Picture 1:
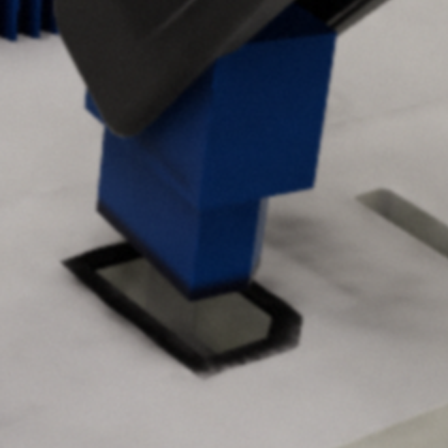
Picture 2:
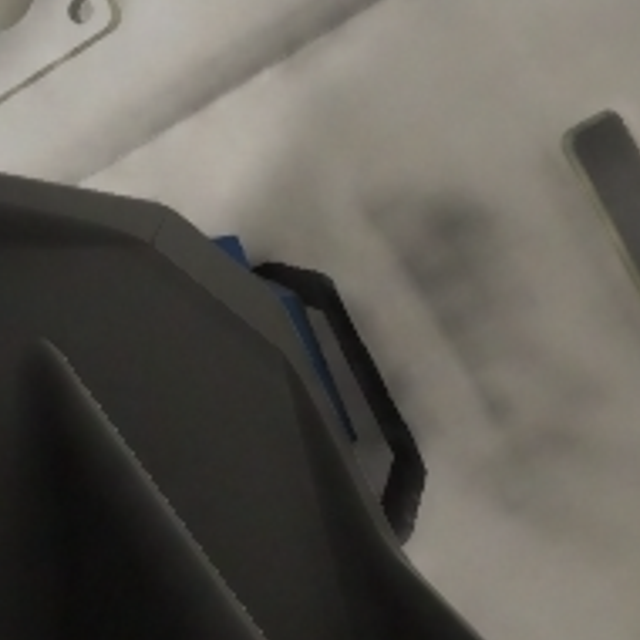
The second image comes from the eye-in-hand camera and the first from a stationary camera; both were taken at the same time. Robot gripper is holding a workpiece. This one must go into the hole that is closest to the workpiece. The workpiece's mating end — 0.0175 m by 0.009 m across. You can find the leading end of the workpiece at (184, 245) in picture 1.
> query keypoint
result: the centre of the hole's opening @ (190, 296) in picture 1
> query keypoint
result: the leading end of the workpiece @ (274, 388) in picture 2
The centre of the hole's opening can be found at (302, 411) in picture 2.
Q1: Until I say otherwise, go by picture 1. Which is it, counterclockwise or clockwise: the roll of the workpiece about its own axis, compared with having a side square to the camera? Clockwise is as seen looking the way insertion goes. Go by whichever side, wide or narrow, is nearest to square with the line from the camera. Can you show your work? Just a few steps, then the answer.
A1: Across its leading end, its midline runs from (140, 254) to (227, 236)
Square to the camera, that would run from (135, 240) to (234, 250)
So it's rolled about 33° counterclockwise
Answer: Counterclockwise
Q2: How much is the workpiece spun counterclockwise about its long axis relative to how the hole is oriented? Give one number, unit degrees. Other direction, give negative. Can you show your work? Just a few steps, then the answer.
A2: Across its leading end, its midline runs from (140, 254) to (227, 236)
Matched to the hole, that would run from (143, 256) to (225, 235)
So it's rolled about 5° clockwise
Answer: -5
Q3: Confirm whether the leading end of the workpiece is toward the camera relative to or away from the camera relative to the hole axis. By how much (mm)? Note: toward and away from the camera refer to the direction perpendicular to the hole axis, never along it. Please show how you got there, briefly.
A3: Picture 1: leading end at (184, 245), hole at (190, 296)
Picture 2: leading end at (274, 388), hole at (302, 411)
Let g be the gap along the axis, d the offset away from picture 1's camera, and s the offset to the right in picture 1
s ≈ -0.9 mm
In picture 1 it looks 4.6 mm out along the axis: 0.86 g + 0.5 d = 4.6
In picture 2 it looks -2.2 mm across the axis (down is positive): -0.87 d + 0.49 s = -2.2
Solving: g = 4.2 mm, d = 2.0 mm
Answer: 2.0 mm away
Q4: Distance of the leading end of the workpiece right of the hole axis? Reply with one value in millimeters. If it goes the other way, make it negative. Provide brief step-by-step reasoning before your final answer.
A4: Leading end at (184, 245), hole at (190, 296)
Gap along the axis ≈ 4.1 mm
Pushed straight in, it lands at (181, 284)
Its miss has a component of 9.9 px left
Scale that way ≈ 11.04 px/mm
Offset = 9.9 / 11.04 = 0.9 mm
Answer: -0.9
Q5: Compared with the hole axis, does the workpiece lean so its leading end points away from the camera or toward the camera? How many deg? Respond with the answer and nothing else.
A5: 1° away
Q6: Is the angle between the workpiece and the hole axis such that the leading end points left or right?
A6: Left
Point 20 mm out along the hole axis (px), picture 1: (207, 96)
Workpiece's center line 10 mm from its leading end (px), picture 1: (196, 147)
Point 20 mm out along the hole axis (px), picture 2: (186, 451)
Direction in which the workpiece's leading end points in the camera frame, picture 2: [0.36, -0.01, 0.93]
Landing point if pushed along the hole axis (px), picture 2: (295, 382)
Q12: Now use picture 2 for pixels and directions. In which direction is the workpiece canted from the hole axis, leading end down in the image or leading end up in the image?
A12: Up
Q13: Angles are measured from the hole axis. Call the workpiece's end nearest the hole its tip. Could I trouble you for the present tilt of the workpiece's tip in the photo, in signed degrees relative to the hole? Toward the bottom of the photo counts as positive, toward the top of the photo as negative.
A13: -2°
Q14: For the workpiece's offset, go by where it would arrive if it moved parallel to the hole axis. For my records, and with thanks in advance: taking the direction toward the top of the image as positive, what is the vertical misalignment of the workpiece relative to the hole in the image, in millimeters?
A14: +2.2 mm
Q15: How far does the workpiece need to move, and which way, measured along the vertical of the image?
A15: 2.2 mm toward the bottom
